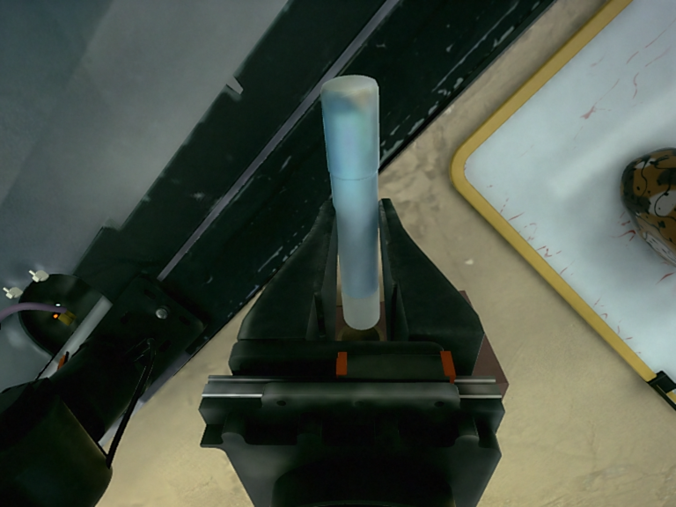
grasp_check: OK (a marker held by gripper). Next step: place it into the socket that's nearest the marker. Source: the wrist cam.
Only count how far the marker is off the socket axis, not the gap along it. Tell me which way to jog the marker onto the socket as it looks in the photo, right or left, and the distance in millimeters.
Left, 2.1 millimeters
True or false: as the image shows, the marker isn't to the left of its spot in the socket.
True
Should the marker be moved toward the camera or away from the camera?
toward the camera
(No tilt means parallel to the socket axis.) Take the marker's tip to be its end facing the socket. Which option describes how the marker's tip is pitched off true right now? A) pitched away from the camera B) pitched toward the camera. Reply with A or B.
B
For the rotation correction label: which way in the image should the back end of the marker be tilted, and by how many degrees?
Left, 2°
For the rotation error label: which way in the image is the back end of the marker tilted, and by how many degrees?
Right, 2°
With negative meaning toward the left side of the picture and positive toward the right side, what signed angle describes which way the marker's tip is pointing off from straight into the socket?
-2°
